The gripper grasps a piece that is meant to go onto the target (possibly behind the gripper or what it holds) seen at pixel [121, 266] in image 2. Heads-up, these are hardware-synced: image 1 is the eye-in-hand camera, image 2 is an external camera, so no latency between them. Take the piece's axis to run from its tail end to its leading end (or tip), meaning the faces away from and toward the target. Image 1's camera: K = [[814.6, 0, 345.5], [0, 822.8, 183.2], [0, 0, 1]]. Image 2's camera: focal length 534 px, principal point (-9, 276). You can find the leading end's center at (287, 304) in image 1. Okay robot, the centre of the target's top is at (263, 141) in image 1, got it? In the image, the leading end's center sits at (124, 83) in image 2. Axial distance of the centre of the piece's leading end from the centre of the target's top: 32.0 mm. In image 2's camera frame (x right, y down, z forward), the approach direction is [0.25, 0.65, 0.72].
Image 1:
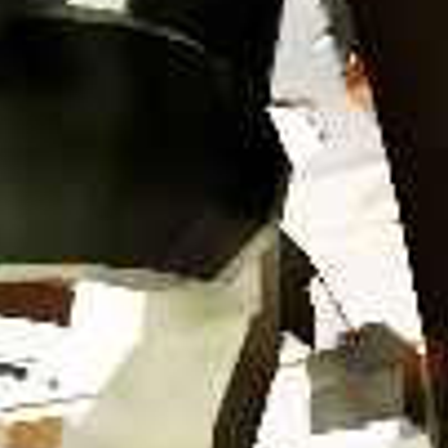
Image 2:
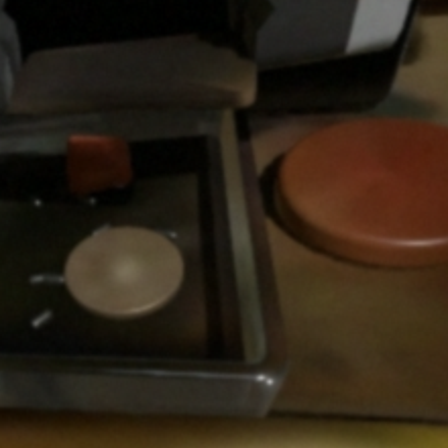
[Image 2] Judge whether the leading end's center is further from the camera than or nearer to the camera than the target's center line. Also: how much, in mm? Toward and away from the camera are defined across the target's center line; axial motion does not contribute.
further, 3.4 mm
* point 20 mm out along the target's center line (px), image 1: (261, 236)
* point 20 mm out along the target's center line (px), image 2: (111, 174)
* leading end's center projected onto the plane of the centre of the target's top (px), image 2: (137, 250)
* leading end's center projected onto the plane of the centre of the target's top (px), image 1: (288, 143)
